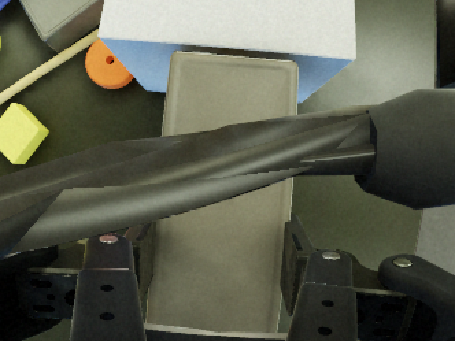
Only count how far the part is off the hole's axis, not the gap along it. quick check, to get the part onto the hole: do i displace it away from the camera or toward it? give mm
away from the camera, 15 mm
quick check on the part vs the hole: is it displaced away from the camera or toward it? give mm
toward the camera, 15 mm
